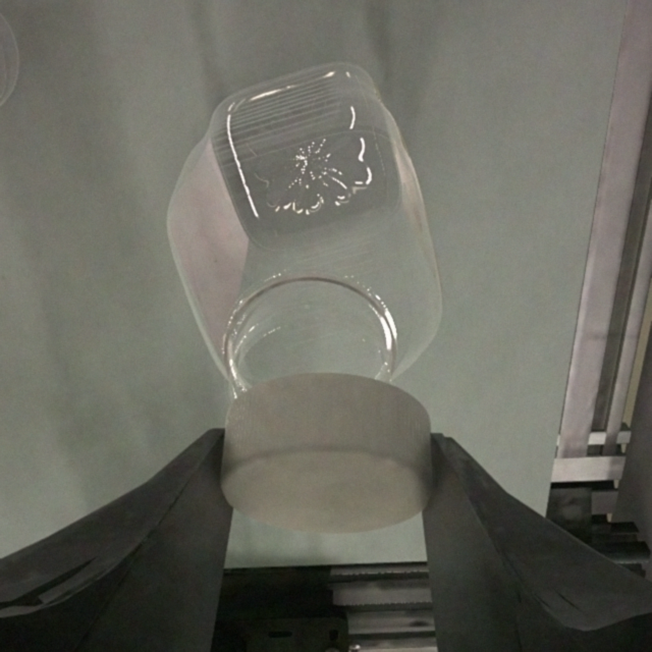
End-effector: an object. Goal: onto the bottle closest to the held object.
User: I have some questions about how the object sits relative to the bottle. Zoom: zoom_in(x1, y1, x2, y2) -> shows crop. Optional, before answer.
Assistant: zoom_in(190, 270, 500, 580)
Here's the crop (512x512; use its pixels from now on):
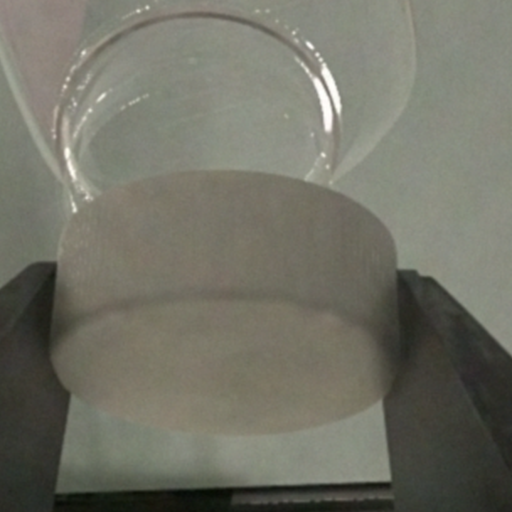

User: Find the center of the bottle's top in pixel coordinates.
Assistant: (198, 198)

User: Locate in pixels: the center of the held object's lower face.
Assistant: (227, 258)

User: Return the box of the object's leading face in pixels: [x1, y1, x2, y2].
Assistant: [59, 168, 396, 330]

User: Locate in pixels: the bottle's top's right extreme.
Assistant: (334, 194)

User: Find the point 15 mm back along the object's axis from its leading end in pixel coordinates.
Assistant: (224, 370)

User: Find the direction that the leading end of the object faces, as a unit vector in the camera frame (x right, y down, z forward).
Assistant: [0.03, -0.81, 0.59]

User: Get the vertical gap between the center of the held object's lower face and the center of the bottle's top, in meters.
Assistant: 0.0137 m

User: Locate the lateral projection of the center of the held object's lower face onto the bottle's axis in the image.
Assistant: (199, 257)

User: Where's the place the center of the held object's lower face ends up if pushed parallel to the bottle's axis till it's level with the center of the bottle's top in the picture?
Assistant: (225, 200)

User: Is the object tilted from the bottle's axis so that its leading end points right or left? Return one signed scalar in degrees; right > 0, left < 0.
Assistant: 4

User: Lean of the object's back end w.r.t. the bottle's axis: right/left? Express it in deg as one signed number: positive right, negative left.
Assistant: -4

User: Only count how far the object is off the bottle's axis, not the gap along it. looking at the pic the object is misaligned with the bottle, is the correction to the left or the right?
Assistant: to the left

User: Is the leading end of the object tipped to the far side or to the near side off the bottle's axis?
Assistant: Near side
